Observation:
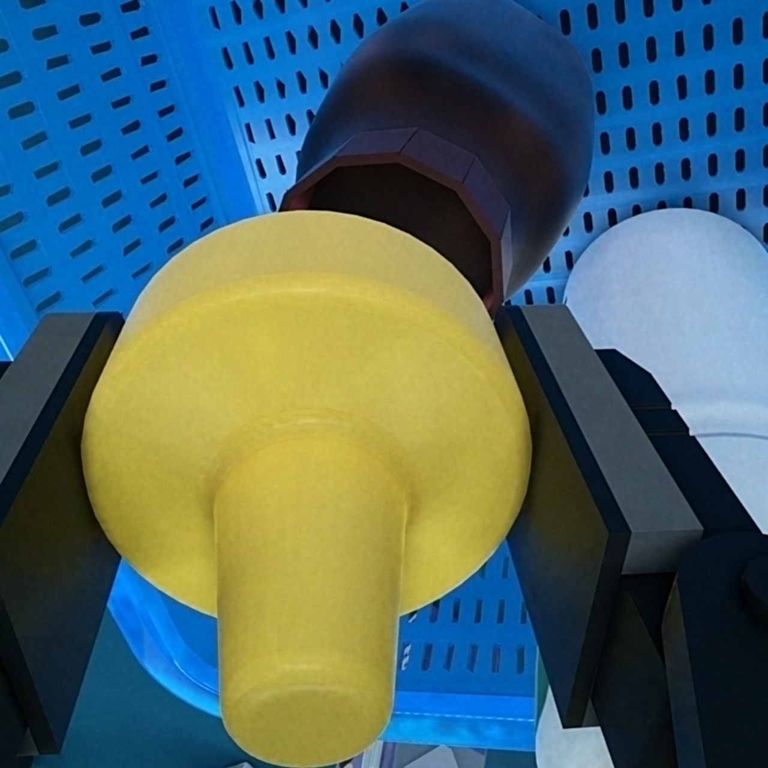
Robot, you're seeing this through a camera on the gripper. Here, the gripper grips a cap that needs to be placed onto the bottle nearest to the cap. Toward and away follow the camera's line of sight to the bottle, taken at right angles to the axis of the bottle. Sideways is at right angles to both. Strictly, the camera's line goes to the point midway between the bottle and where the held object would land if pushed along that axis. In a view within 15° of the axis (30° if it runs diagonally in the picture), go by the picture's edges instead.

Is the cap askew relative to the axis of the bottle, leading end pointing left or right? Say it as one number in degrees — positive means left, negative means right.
15
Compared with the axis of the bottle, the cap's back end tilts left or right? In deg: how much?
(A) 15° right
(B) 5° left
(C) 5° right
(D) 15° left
A
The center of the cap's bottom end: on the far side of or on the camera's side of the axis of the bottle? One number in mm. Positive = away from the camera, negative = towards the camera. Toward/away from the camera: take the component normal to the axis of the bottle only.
0.1
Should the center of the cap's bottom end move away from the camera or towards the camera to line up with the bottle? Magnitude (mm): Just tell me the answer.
Towards, 0.1 mm
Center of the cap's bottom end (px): [313, 391]
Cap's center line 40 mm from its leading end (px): [307, 729]
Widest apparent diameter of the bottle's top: 244 px
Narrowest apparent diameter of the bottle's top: 219 px
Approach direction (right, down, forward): [0.22, -0.51, 0.83]
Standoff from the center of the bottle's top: 32.4 mm
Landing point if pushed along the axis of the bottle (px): [381, 274]
